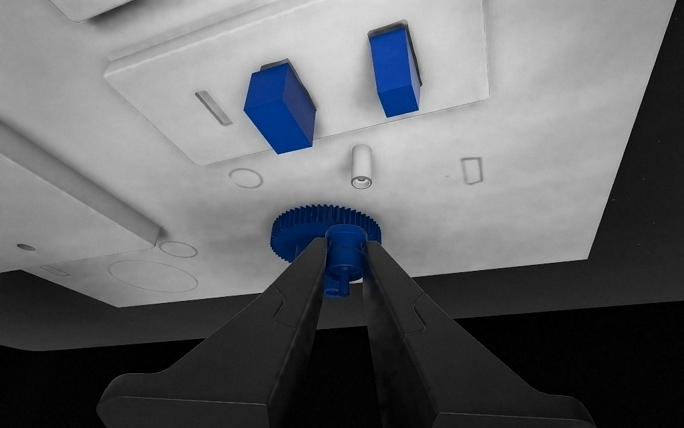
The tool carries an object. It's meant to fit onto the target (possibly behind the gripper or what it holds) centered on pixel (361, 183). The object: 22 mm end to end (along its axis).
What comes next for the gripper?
Shift the object 5 mm right and 7 mm farther from the camera. Then guide it straight on.
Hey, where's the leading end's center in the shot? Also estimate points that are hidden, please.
[346, 234]
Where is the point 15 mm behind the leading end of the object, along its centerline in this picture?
[344, 273]
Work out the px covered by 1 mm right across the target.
2.5
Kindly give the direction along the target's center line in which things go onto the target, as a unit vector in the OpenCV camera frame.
[0.04, -0.85, 0.52]
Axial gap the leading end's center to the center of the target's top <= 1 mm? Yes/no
no
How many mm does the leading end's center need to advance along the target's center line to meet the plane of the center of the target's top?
27 mm
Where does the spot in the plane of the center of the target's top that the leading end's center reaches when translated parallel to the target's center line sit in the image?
[348, 172]
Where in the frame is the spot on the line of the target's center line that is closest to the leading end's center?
[360, 243]
